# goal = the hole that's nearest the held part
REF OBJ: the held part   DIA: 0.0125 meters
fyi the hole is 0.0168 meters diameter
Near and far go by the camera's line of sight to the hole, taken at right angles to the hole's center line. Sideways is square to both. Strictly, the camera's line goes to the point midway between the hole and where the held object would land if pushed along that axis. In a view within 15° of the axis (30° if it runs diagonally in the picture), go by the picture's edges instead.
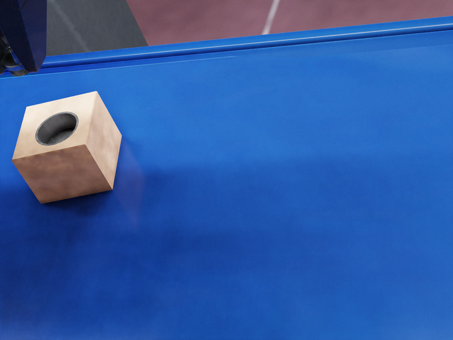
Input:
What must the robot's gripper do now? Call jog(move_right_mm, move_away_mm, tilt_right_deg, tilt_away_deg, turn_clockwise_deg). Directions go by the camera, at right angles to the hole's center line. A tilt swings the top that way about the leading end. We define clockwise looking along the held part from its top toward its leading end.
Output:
jog(-1.2, -1.5, -3, 2, 0)

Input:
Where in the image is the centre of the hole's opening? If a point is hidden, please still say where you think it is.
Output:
[56, 128]

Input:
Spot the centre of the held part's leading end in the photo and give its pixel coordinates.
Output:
[23, 68]

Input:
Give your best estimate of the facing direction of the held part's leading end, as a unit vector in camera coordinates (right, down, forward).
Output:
[0.26, 0.68, 0.69]

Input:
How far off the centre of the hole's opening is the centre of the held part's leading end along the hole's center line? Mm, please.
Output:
30.6 mm

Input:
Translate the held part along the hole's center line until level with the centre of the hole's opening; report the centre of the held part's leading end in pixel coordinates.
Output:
[58, 124]

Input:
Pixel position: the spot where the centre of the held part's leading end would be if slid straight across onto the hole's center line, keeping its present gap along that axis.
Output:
[21, 71]
